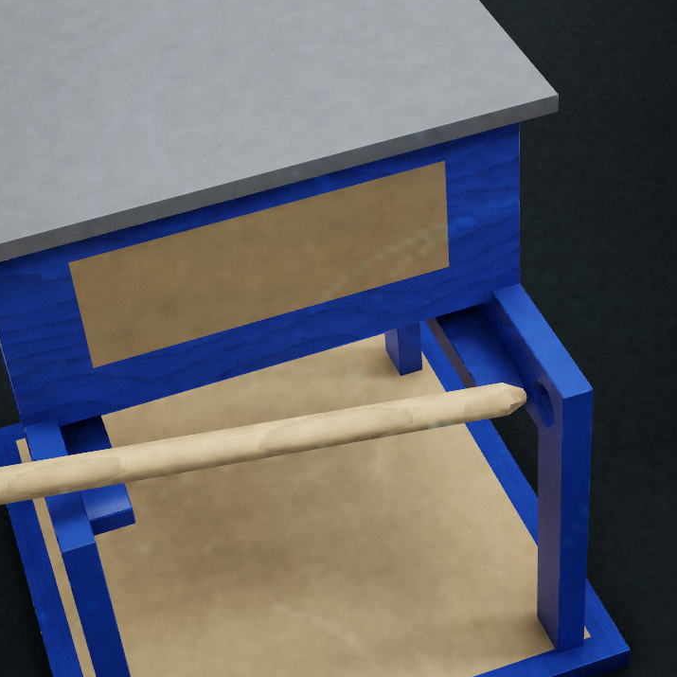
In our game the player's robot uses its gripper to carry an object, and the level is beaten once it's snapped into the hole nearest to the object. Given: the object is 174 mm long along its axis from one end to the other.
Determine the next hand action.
Tilt the object's back end 7° toward the bottom of the picture and 11° to the far side, pivoting on its leading end. Shift the object 3.2 mm toward the bottom of the picture and 3.5 mm to the near side. Then slide it straight in.

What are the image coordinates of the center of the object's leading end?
[524, 395]

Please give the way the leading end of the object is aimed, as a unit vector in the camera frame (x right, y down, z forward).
[0.93, -0.14, 0.35]

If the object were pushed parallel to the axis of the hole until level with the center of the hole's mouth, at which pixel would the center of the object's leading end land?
[535, 392]
